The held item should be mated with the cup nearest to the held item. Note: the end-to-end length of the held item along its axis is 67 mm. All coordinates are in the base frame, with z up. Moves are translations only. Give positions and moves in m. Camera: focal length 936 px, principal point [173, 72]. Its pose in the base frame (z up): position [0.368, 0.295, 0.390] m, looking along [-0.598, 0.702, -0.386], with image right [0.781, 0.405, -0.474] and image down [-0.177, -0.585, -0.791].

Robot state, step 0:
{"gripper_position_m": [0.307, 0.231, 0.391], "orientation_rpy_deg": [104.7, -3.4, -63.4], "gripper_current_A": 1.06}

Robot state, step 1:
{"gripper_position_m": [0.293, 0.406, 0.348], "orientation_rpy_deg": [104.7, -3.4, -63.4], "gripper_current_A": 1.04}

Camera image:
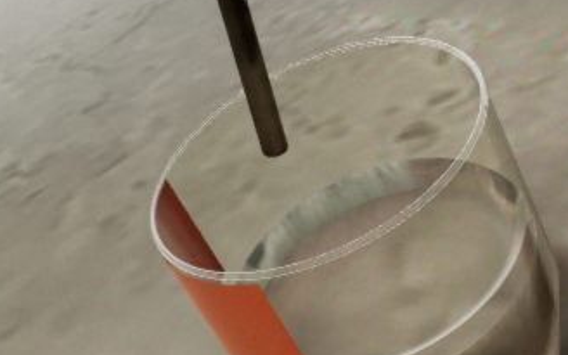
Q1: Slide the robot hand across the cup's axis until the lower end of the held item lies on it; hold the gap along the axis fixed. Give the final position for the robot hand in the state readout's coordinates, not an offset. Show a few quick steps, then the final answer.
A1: Now at [0.293, 0.406, 0.348]
Move by [0.004, 0.003, 0.000]
x: 0.293 + 0.004 = 0.297
y: 0.406 + 0.003 = 0.409
z: 0.348 + 0.000 = 0.348
Answer: [0.297, 0.409, 0.348]
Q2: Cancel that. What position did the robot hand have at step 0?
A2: [0.307, 0.231, 0.391]
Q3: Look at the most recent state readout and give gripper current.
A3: 1.04 A
